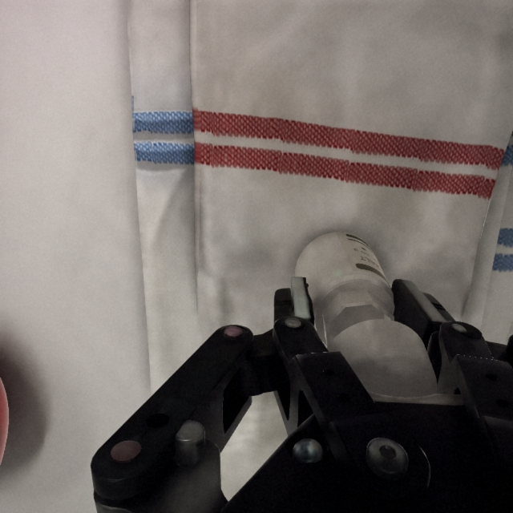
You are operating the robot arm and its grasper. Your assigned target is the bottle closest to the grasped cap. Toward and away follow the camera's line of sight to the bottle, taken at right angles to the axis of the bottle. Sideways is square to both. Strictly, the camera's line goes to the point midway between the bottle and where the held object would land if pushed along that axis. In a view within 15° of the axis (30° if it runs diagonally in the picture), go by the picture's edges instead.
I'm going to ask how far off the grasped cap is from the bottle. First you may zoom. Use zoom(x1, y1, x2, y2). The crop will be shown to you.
zoom(250, 240, 500, 490)
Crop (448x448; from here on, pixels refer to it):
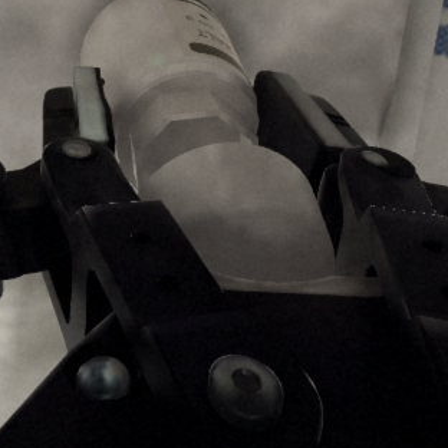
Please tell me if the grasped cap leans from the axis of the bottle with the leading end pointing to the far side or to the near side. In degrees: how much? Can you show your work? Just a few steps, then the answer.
Leading end at (220, 227)
10 mm back along its center line: (235, 265)
If it were straight, that would be at (235, 264)
The difference has a component of 1.0 px to the far side
At about 5.11 px/mm, that's 1.0 / 5.11 = 0.2 mm
Its back end leans asin(0.2 / 10) = 1° that way, so its leading end points to the near side
=> 1° to the near side
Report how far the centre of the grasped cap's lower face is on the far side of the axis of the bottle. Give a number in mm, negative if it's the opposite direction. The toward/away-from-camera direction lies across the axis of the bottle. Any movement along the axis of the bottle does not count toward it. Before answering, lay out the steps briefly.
Leading end at (220, 227), bottle at (197, 166)
Gap along the axis ≈ 29.4 mm
Pushed straight on, it lands at (189, 144)
Its miss has a component of 23.4 px to the near side
Scale that way ≈ 4.08 px/mm
Offset = 23.4 / 4.08 = 5.7 mm
=> -5.7
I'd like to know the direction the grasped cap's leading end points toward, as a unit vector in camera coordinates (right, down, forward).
[0.04, -0.36, 0.93]
